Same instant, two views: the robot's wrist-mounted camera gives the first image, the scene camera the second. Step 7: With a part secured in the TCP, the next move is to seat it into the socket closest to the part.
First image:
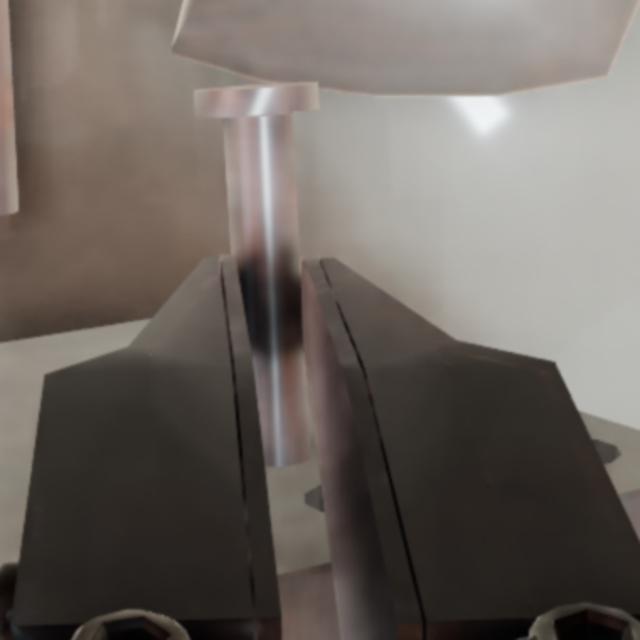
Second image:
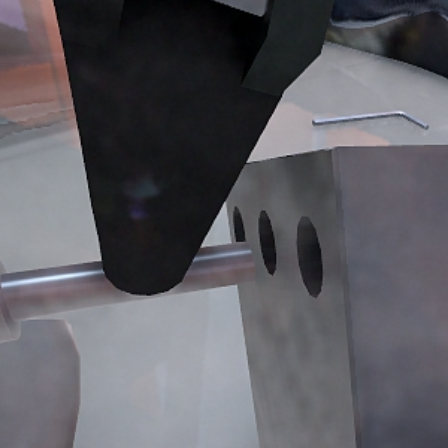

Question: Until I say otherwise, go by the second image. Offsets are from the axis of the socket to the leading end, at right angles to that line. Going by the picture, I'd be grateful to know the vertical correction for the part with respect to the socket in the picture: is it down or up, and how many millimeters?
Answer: Up, 2.4 mm

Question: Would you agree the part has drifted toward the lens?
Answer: Yes

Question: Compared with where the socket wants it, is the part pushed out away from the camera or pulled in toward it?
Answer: Pulled in

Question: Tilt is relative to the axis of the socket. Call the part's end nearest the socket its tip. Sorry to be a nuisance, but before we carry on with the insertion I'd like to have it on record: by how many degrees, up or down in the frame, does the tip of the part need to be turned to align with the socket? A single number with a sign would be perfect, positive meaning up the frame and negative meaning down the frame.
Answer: -2°
